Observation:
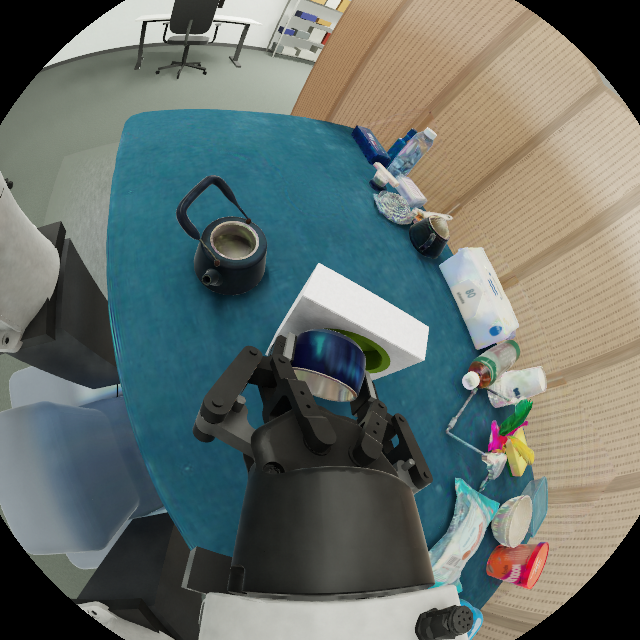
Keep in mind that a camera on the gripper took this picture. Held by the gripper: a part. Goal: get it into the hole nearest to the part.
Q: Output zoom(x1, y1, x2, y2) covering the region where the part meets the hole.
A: zoom(210, 260, 390, 440)
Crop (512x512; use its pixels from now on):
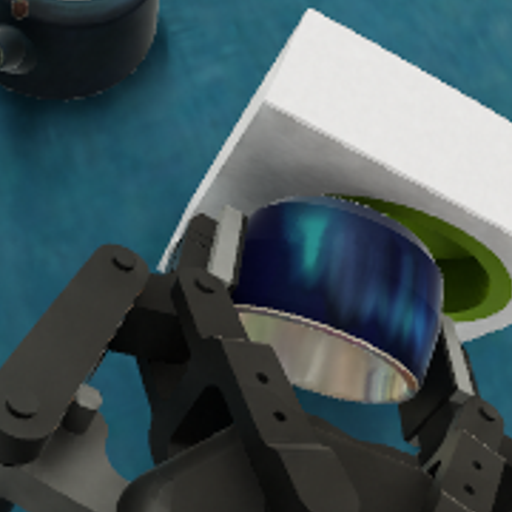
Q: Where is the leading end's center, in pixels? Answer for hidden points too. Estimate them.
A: (348, 242)
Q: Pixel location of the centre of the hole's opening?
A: (389, 266)
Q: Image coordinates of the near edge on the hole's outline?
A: (408, 220)
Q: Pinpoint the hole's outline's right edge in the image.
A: (486, 298)
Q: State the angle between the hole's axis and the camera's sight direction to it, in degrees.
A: 65°
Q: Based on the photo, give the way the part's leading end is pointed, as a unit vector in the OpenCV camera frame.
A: [0.32, -0.81, 0.50]
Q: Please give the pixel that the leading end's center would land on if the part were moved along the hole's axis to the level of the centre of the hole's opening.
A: (355, 222)
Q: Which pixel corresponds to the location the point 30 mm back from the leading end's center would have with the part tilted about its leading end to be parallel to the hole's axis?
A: (314, 337)
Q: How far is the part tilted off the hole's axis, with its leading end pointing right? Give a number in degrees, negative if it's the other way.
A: 0
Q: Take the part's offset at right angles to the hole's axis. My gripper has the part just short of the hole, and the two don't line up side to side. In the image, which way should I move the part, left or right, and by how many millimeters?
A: Right, 14 mm
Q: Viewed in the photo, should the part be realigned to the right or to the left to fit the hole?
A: Right
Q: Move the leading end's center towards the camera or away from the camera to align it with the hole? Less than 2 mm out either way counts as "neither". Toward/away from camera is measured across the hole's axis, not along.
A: away
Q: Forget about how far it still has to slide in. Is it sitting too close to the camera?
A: Yes
